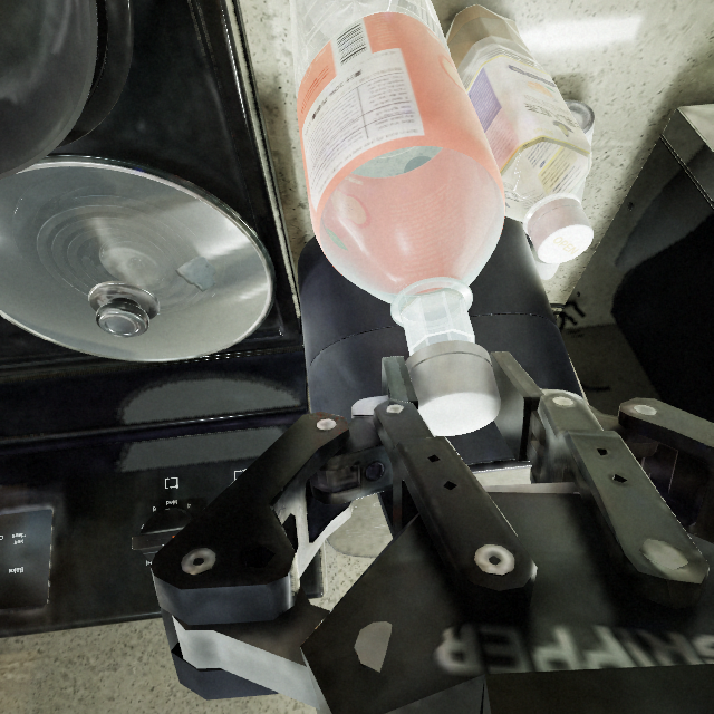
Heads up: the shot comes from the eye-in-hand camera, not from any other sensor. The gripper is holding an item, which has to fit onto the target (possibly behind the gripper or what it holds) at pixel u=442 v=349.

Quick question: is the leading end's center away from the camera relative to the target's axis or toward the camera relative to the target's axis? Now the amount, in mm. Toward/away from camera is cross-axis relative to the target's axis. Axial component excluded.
toward, 2.9 mm
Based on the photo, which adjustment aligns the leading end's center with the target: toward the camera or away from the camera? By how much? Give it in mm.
away, 2.9 mm
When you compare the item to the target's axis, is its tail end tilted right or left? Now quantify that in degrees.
left, 1 deg
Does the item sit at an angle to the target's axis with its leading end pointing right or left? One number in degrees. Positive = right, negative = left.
1
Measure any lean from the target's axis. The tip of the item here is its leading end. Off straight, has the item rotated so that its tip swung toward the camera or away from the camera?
Away from the camera
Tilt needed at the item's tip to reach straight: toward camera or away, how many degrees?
Toward, 6°
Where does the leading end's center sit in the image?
(445, 366)
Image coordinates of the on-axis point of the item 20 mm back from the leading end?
(456, 415)
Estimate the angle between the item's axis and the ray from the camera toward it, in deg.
56 deg
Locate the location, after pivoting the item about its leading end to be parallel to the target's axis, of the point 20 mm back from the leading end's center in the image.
(457, 417)
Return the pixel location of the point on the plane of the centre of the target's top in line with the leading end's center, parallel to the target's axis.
(440, 345)
